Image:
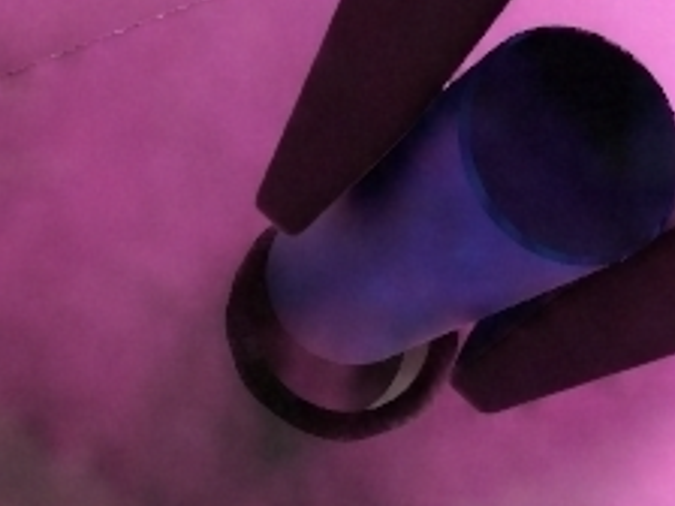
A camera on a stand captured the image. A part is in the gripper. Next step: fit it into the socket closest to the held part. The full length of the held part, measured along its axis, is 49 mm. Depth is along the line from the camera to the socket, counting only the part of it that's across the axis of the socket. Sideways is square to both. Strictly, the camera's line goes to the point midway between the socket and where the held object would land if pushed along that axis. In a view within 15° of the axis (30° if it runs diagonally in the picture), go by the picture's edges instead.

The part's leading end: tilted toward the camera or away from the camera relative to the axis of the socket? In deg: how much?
2° away
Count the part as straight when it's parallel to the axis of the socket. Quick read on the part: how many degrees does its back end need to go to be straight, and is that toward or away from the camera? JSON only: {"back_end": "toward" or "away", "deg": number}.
{"back_end": "away", "deg": 2}
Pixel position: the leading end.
(351, 279)
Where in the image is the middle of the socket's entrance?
(347, 320)
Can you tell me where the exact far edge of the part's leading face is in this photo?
(421, 240)
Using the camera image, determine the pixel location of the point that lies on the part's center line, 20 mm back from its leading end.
(424, 236)
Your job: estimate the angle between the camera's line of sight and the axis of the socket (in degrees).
20
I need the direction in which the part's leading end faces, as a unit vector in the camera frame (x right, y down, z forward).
[-0.49, 0.19, 0.85]
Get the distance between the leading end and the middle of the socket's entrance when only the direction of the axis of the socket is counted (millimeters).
1.9
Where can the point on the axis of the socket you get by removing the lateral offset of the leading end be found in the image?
(354, 317)
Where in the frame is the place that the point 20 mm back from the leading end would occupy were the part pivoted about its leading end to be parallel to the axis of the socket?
(429, 232)
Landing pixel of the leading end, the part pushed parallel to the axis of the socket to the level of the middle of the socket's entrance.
(345, 283)
